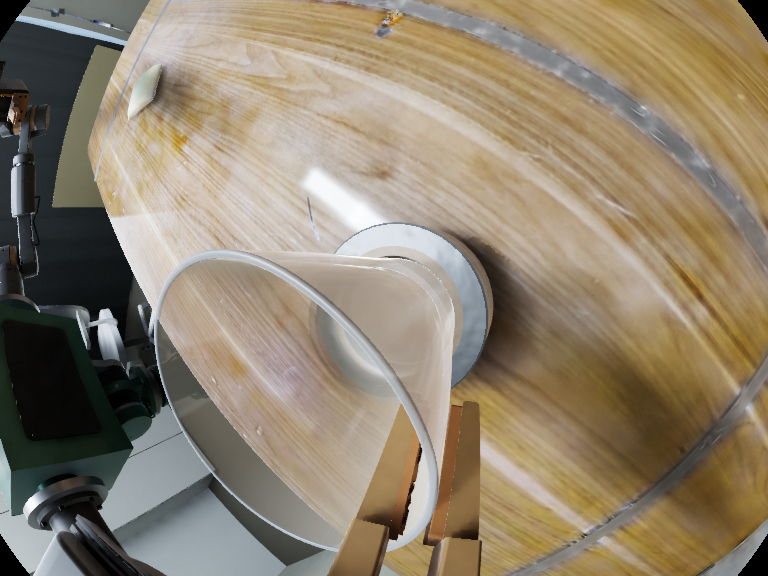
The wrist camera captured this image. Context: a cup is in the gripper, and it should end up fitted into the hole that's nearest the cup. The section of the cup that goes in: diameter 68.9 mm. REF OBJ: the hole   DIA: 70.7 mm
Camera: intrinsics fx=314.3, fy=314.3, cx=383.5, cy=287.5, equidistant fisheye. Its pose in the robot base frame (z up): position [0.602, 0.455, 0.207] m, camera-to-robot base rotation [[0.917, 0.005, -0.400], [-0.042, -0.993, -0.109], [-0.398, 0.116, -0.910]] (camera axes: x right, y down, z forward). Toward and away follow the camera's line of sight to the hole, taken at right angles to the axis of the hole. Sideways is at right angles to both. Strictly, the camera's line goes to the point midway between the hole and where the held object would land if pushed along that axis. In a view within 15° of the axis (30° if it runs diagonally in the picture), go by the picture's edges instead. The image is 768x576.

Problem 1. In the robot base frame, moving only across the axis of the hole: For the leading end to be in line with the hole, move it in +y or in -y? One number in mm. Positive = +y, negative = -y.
-5
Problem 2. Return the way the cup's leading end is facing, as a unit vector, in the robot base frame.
[-0.01, 0.11, -0.99]
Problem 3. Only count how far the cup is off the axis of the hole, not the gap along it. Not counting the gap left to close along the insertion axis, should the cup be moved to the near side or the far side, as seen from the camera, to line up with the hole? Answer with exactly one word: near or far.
far
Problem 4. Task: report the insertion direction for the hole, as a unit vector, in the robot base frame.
[0.00, 0.00, -1.00]
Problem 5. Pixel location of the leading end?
x=398, y=314
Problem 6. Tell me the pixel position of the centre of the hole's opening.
x=393, y=316
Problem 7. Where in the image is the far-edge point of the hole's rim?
x=348, y=340
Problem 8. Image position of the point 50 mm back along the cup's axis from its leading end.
x=354, y=353
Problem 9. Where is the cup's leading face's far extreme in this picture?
x=357, y=336
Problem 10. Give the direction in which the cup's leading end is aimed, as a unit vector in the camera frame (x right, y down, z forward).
[0.38, -0.22, 0.90]
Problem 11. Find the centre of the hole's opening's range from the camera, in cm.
18.2 cm
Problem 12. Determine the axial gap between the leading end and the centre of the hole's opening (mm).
16 mm
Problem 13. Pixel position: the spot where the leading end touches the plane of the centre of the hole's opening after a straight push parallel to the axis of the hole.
x=408, y=309
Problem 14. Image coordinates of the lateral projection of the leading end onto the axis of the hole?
x=382, y=322
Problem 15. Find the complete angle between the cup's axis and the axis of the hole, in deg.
6°
